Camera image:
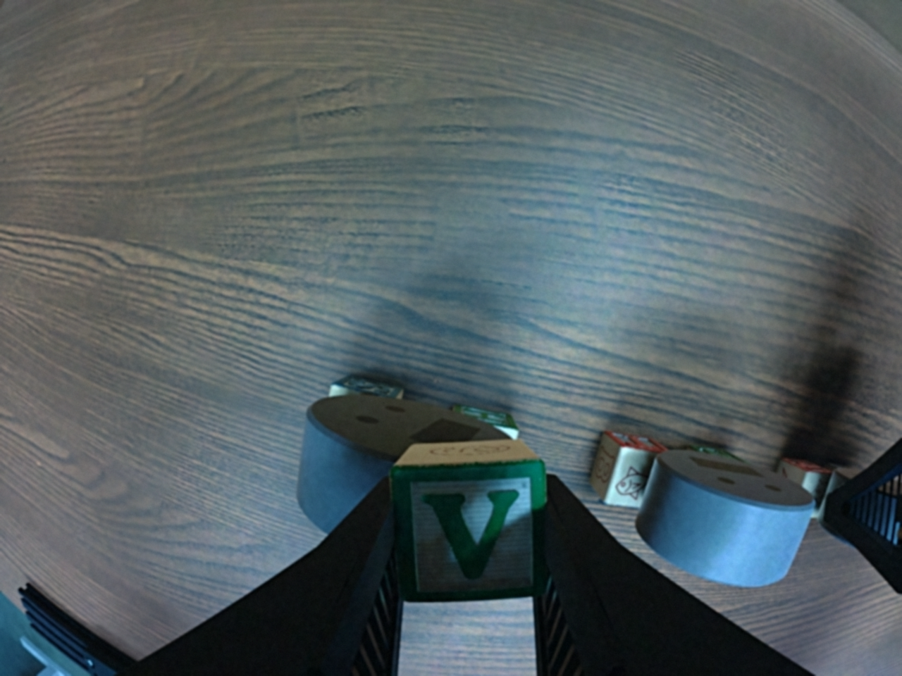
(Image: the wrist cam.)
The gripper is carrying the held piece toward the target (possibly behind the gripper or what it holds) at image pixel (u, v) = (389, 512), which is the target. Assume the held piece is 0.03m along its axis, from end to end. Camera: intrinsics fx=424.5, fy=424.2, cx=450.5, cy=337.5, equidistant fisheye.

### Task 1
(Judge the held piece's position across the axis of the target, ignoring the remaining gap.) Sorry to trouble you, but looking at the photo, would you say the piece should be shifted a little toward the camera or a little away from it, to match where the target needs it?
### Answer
away
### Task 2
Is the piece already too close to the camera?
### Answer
Yes
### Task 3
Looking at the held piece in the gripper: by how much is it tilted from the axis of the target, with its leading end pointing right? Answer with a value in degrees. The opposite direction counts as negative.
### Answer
1.7
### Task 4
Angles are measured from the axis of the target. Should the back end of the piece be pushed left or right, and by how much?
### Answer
Right, 1.7°
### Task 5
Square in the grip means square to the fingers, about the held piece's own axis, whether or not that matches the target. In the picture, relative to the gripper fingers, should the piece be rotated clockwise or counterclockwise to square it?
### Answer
It should be rotated clockwise.
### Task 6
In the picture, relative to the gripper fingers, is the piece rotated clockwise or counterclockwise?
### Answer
It's rotated counterclockwise.
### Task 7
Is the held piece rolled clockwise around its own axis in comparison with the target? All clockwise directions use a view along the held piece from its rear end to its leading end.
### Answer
no
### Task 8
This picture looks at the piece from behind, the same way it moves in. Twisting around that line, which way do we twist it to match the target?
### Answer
Clockwise.
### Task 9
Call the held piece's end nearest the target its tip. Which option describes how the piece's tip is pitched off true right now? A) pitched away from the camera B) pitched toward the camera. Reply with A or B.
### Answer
A
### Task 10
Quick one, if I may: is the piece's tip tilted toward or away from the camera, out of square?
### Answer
Away
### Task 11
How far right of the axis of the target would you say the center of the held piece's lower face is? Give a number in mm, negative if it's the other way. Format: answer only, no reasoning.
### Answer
19.7
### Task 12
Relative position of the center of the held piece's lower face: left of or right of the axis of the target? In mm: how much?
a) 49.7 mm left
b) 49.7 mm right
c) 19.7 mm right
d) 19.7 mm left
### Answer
c
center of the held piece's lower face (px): (468, 497)
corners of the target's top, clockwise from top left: (367, 452), (432, 467), (410, 566), (352, 552)
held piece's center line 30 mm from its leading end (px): (470, 537)
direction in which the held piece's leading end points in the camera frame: [0.03, 0.11, 0.99]
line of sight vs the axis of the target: 28.0°
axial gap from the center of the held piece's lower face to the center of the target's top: 4.1 mm
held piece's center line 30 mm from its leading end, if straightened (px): (470, 558)
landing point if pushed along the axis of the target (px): (468, 491)
